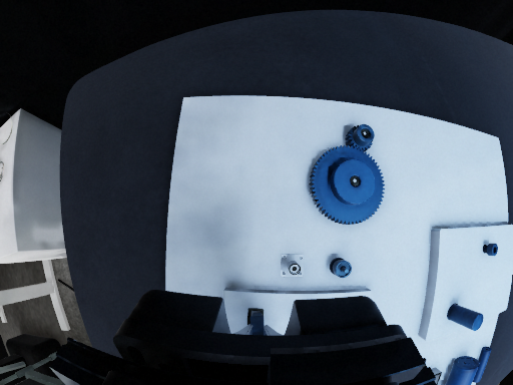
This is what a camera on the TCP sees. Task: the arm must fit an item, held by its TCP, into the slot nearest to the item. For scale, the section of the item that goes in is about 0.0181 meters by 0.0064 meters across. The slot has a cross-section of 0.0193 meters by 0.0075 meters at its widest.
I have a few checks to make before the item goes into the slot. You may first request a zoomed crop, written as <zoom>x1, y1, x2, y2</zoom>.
<zoom>200, 250, 310, 360</zoom>
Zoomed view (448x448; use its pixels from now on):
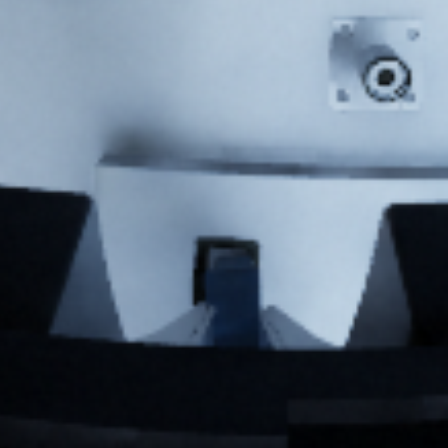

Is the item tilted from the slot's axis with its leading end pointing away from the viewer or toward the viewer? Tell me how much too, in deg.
0 deg

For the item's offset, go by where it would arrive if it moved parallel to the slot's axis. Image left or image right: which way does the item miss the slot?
Image right

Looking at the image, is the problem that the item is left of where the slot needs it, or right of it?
It's right of it.

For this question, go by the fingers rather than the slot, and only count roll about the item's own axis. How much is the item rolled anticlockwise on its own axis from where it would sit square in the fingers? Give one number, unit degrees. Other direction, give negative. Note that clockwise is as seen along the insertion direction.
6

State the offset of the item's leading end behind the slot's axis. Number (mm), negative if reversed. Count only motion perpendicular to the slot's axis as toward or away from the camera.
0.1

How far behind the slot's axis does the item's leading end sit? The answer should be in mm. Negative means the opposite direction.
0.1
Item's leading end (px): (237, 298)
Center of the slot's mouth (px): (224, 294)
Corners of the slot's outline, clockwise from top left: (206, 247), (248, 249), (242, 339), (202, 337)
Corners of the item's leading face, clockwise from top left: (216, 255), (251, 253), (258, 338), (223, 340)
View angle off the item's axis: 25 deg
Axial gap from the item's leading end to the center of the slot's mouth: 1.0 mm
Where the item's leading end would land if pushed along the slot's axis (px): (237, 295)
